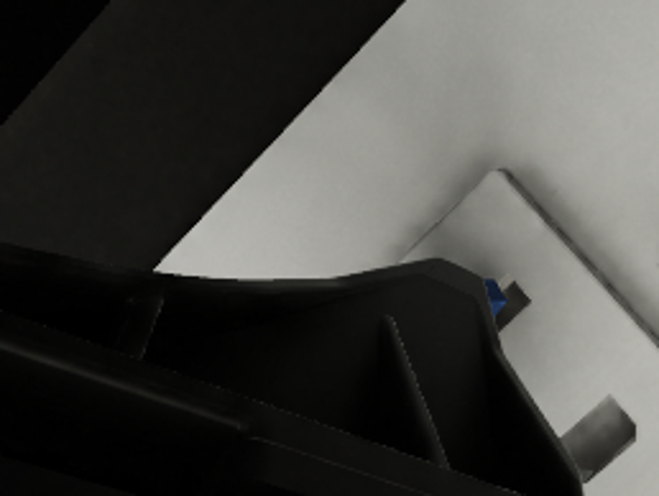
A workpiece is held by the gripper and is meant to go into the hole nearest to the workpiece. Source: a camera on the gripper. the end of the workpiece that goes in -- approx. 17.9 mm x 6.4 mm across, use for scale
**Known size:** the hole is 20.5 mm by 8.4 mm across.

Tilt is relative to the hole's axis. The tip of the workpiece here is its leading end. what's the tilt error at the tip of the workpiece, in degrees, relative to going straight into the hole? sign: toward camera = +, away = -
+28°

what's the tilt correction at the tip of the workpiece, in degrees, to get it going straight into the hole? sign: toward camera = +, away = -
-28°

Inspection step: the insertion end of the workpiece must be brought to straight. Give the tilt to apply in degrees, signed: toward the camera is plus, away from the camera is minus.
-28°
